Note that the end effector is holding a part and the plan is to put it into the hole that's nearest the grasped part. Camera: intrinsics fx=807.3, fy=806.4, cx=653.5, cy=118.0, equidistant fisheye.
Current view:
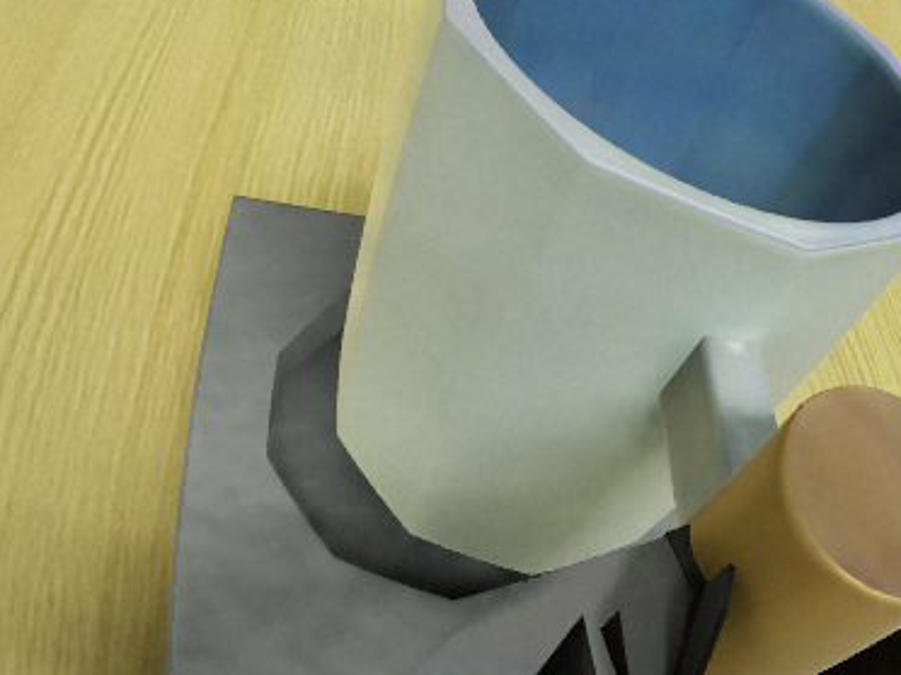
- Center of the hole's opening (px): (445, 424)
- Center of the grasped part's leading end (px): (512, 406)
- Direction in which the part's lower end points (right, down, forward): [-0.40, 0.75, 0.53]
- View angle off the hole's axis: 27 degrees
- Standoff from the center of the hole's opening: 14.5 mm
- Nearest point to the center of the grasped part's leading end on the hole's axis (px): (456, 397)
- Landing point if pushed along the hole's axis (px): (497, 432)
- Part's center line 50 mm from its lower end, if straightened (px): (580, 282)
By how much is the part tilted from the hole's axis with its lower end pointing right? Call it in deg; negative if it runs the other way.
0
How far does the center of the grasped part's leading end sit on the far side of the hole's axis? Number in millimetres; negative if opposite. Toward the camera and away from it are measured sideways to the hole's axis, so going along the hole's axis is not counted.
4.2
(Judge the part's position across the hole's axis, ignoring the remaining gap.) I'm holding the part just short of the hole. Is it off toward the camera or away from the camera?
It's off away from the camera.
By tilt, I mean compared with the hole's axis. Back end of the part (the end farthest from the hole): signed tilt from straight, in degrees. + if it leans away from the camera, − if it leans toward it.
4°
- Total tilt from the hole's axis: 5 degrees
